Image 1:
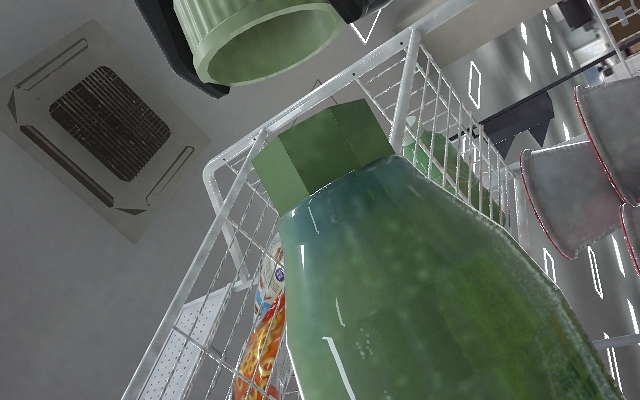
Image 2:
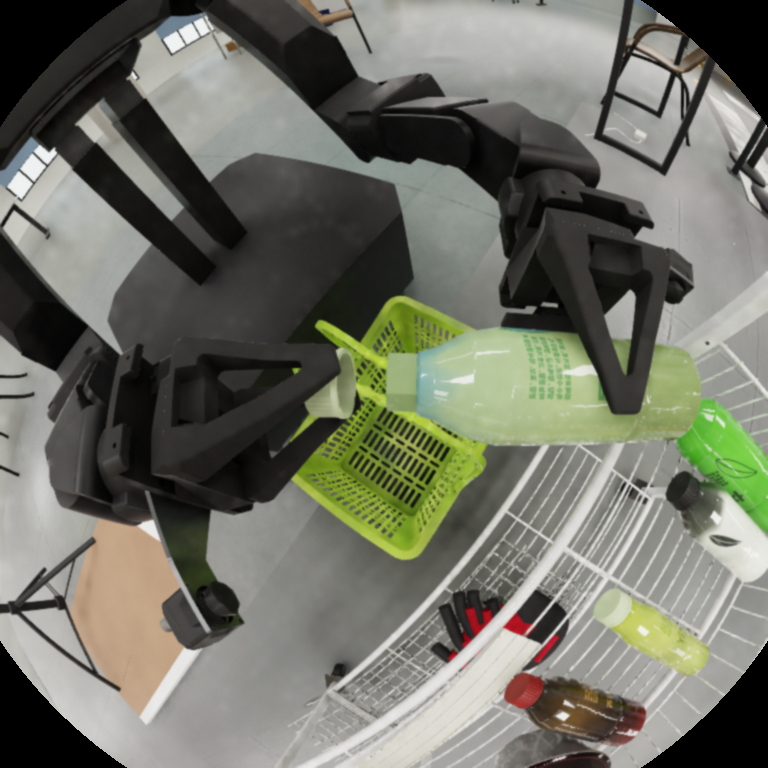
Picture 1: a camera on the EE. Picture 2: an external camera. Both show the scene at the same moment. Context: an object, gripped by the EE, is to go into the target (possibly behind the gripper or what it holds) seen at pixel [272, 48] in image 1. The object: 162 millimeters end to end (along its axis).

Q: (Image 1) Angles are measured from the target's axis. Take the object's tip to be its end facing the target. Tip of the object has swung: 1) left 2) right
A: 1
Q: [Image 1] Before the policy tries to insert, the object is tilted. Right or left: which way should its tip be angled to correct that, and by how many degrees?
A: Right, 5 degrees
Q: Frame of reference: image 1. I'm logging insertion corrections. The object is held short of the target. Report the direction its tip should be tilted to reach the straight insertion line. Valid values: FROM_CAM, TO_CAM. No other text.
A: TO_CAM
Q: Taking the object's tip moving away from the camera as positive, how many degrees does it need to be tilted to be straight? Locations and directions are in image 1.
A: -2°
